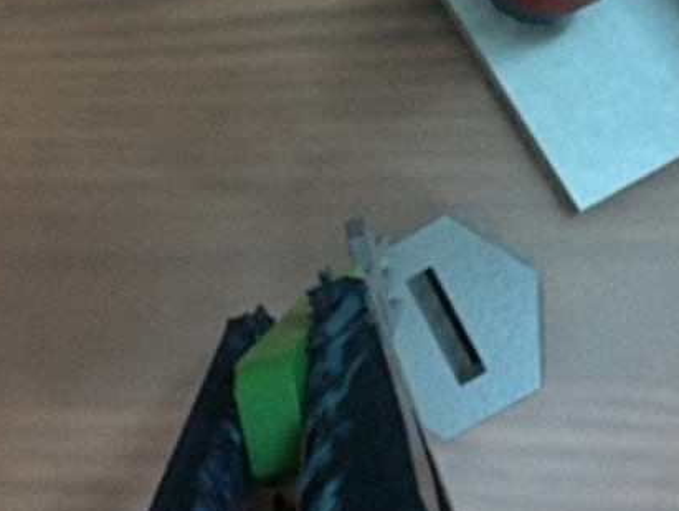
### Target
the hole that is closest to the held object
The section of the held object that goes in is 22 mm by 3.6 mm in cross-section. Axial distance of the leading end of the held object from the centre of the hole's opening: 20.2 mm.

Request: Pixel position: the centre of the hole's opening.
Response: [445, 325]

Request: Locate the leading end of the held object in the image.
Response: [383, 257]

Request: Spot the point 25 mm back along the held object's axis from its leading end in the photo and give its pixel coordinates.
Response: [371, 275]

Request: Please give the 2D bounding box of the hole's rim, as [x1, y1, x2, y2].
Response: [404, 265, 488, 387]

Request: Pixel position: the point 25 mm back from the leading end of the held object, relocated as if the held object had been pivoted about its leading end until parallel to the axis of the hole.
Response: [357, 265]

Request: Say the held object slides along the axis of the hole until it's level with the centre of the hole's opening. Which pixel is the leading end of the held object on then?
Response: [400, 251]

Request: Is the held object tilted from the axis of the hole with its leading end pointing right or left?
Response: Left

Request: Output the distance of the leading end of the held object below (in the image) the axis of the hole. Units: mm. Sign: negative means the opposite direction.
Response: -15.9

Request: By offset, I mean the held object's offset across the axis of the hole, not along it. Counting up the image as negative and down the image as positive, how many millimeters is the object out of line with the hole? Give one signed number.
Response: -15.9 mm

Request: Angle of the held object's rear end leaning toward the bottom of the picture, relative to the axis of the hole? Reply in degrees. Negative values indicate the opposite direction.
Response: 4

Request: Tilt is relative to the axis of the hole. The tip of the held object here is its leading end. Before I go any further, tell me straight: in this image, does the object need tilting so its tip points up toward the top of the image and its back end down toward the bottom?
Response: No

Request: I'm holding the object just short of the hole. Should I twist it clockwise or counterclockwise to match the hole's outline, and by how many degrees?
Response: Counterclockwise, 15 degrees.

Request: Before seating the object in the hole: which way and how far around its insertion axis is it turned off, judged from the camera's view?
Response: clockwise 15°

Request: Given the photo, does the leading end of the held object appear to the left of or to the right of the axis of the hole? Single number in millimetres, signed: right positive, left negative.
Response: -10.4

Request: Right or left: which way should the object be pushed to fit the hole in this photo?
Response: It should be pushed to the right.
